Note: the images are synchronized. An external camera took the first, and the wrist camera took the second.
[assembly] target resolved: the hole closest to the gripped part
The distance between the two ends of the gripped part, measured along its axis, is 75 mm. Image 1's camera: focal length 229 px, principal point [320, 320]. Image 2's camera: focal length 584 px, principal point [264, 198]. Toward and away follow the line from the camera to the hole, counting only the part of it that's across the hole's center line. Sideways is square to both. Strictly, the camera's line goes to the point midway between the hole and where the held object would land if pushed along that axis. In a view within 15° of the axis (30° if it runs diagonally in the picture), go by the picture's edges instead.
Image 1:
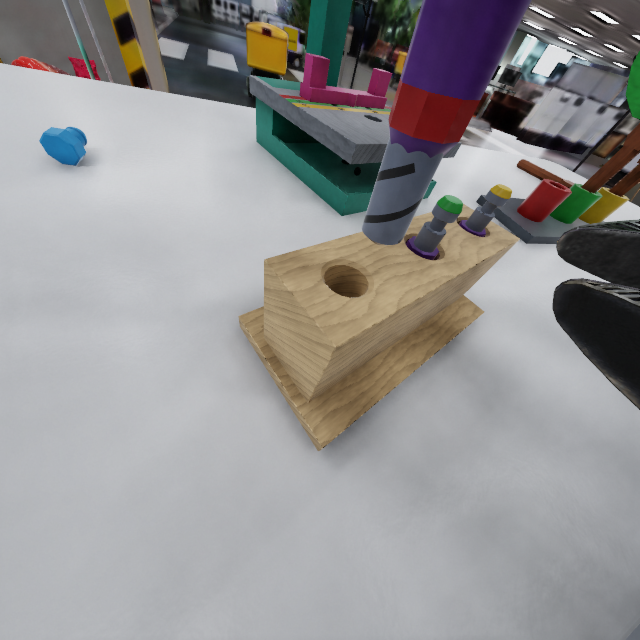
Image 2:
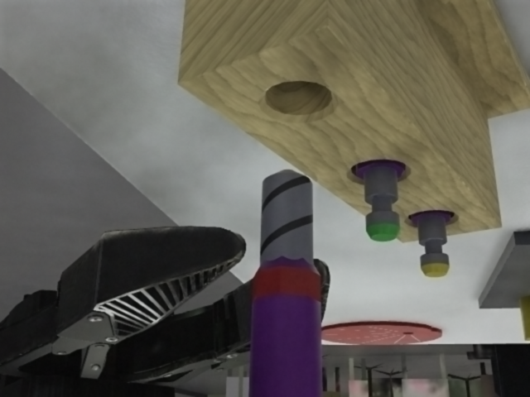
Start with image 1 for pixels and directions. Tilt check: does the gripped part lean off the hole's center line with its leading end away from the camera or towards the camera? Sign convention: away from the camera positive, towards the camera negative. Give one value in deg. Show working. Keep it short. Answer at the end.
Leading end at [378, 241]
30 mm back along its center line: [433, 103]
If it were straight, that would be at [441, 105]
The difference has a component of 0.5 px towards the camera
At about 0.68 px/mm, that's 0.5 / 0.68 = 0.7 mm
Its rear end leans asin(0.7 / 30) = 1° that way, so its leading end points away from the camera
Final answer: 1
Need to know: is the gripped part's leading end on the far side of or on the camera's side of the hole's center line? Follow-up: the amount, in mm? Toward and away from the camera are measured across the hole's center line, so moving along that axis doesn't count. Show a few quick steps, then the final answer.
Image 1: leading end at [378, 241], hole at [347, 277]
Image 2: leading end at [287, 173], hole at [298, 103]
Let g be the gap along the axis, d the offset away from image 1's camera, and s the offset to the right in image 1
s ≈ 4.5 mm
In image 1 it looks 12.8 mm out along the axis: 0.77 g + 0.63 d - 0.02 s = 12.8
In image 2 it looks -2.5 mm across the axis (right is positive): 0.9 d - 0.45 s = -2.5
Solving: g = 17.2 mm, d = -0.5 mm
Final answer: Camera's side, 0.5 mm
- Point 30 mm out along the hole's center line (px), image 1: [382, 189]
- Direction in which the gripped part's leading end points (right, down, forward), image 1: [-0.14, 0.59, 0.79]
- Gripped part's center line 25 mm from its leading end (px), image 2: [286, 272]
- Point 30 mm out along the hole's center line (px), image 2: [297, 218]
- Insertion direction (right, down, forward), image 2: [0.03, -0.93, 0.37]
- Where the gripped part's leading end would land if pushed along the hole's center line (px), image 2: [288, 111]
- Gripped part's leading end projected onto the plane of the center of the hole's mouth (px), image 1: [359, 283]
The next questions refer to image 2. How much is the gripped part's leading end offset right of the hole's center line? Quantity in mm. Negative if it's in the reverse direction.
-2.4
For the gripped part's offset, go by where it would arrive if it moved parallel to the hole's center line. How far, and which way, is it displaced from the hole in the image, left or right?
2.4 mm left
